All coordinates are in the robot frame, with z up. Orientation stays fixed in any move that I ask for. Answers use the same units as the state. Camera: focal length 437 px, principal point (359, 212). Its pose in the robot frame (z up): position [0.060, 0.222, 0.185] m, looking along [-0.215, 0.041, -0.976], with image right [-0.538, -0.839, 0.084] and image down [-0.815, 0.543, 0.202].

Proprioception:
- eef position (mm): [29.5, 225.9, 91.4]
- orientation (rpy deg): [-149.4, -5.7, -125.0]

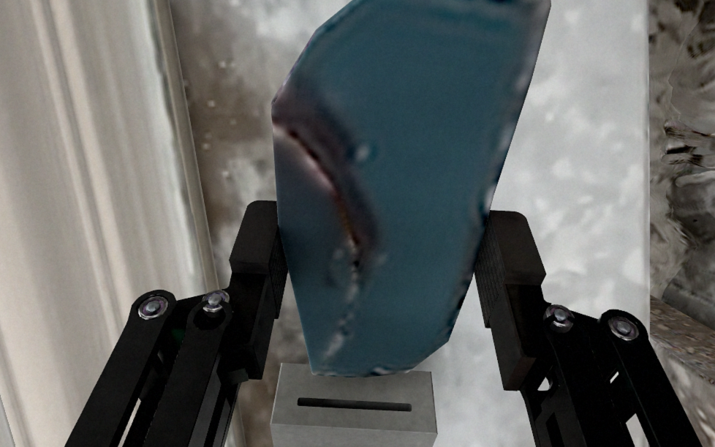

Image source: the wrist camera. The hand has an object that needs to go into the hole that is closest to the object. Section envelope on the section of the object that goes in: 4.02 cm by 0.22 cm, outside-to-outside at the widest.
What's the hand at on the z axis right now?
91.4 mm
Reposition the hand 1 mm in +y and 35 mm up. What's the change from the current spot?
[0.0, 1.0, 35.0]
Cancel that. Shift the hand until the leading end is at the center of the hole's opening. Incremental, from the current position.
[-17.5, 16.1, -18.9]
